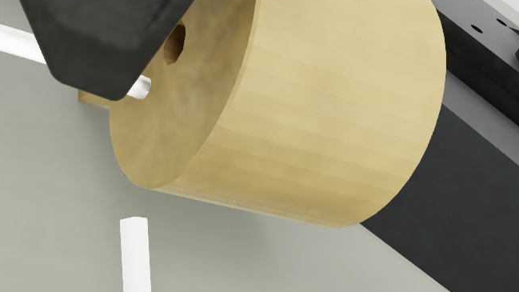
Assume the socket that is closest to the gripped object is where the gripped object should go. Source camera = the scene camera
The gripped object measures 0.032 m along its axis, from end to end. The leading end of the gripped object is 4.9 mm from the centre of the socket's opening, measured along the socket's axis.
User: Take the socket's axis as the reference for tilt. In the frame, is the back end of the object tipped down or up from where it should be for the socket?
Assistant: up

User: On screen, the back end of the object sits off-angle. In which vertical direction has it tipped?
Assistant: Up

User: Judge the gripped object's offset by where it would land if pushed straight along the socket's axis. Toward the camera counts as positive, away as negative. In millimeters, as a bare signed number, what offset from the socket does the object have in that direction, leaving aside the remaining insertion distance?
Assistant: 5.3

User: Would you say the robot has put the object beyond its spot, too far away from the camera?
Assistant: No

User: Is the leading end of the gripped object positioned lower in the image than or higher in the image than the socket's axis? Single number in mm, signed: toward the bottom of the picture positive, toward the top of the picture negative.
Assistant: 9.3
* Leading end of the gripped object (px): (146, 89)
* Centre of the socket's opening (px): (174, 42)
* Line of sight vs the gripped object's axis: 67°
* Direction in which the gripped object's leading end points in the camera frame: [0.82, 0.28, 0.51]
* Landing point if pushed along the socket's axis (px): (171, 96)
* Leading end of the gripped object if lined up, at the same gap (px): (150, 34)
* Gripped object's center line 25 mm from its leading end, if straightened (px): (3, 48)
